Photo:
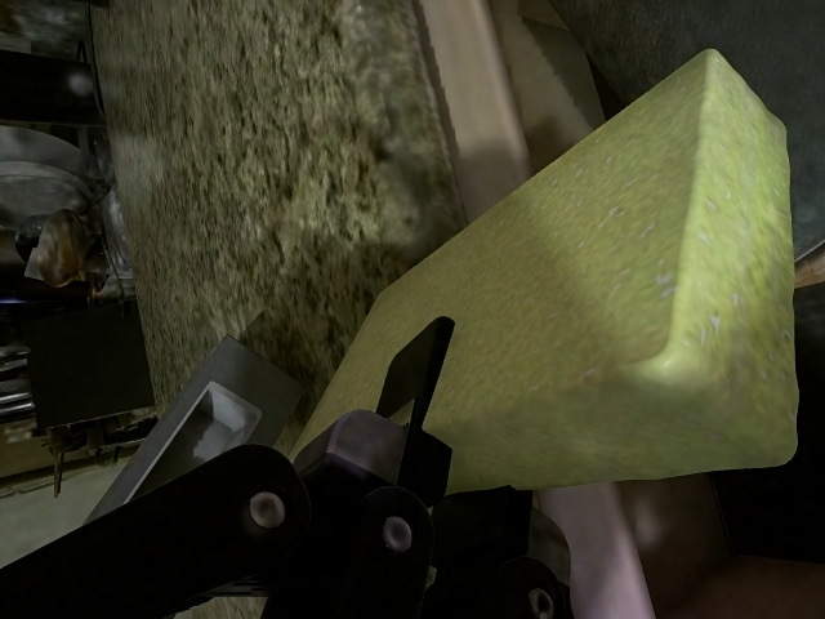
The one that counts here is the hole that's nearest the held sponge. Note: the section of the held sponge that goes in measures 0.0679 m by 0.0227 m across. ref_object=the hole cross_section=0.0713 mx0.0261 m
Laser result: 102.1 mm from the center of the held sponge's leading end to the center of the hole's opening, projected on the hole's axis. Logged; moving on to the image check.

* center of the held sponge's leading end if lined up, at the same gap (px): [267, 440]
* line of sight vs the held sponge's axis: 30°
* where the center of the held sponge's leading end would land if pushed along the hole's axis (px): [257, 441]
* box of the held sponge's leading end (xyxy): [275, 293, 428, 517]
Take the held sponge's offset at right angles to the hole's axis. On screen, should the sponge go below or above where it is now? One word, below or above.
below
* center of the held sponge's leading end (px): [362, 394]
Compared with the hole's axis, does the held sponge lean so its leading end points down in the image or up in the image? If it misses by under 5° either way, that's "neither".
neither
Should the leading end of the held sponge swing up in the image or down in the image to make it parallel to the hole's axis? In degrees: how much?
up, 1°
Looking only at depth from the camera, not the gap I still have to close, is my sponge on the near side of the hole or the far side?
It's on the far side.
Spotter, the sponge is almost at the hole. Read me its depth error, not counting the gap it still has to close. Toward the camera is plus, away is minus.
-31.9 mm
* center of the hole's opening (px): [187, 474]
